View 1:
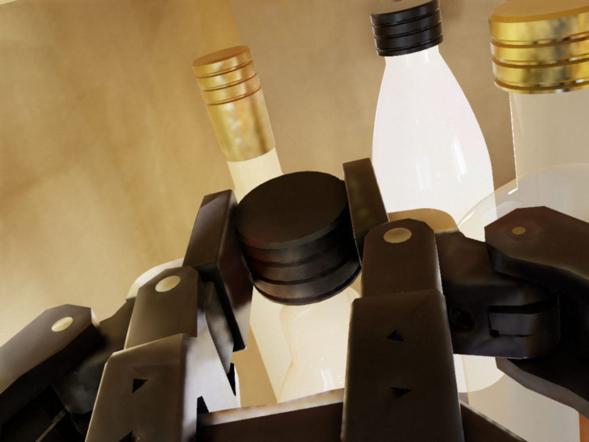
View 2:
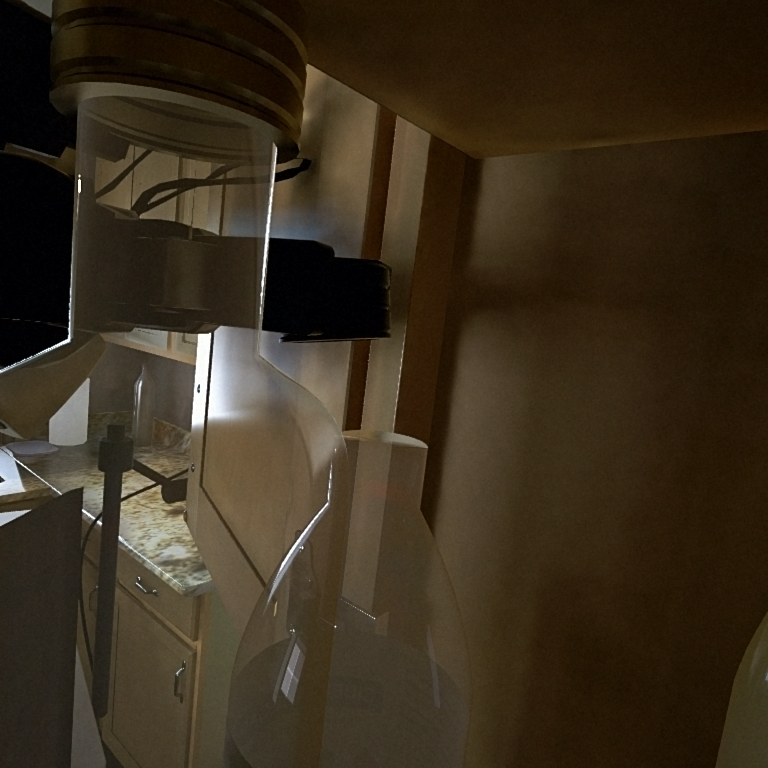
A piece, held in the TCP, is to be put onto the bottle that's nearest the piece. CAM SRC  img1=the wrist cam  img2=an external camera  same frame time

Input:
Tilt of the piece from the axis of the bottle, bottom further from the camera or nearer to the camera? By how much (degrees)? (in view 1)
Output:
10° further
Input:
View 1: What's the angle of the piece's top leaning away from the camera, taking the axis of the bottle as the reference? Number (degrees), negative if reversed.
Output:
-10
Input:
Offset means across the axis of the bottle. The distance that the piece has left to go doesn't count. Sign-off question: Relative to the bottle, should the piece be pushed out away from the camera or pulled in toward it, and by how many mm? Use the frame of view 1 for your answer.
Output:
Out away from the camera, 15.4 mm
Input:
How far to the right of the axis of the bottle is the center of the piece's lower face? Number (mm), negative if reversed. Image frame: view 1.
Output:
0.3
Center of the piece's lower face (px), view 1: (307, 263)
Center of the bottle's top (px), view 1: (319, 308)
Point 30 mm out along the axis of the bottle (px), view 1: (294, 220)
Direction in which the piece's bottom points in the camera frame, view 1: [0.24, 0.78, 0.58]
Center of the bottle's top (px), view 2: (380, 441)
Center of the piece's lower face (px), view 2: (336, 341)
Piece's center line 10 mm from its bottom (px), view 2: (334, 303)
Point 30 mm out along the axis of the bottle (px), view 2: (394, 328)
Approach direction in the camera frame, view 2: [-0.11, 0.99, 0.13]
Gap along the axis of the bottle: 24.8 mm
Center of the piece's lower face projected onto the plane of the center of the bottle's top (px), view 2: (326, 431)
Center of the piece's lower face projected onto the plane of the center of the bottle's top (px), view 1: (329, 339)
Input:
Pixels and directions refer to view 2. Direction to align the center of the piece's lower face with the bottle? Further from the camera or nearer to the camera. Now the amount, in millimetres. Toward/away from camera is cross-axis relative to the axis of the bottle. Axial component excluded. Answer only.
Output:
4.6 mm nearer
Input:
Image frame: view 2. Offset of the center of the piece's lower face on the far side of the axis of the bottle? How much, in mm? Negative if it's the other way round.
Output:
4.6
